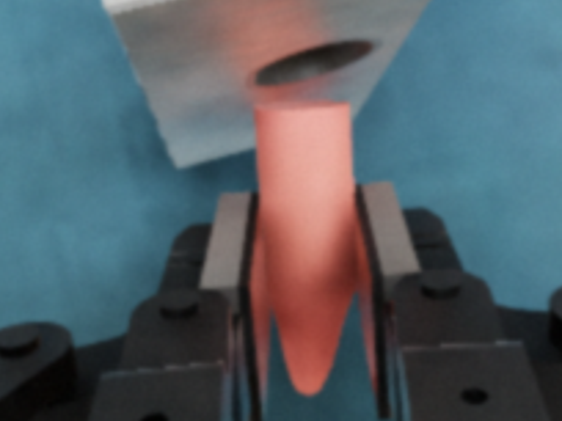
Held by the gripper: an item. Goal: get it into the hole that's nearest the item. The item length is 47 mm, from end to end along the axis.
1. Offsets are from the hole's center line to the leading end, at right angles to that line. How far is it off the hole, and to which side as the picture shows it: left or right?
4 mm to the left

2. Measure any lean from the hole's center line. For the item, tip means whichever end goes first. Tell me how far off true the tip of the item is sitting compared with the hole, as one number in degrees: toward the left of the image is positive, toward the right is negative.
-14°

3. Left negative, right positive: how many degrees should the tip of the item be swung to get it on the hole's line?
-14°

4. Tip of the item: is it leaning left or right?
Right.

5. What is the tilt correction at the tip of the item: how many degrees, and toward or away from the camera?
15° away from the camera

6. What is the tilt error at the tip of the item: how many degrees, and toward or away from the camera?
15° toward the camera

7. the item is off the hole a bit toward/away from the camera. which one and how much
away, 13 mm

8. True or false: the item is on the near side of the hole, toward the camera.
False
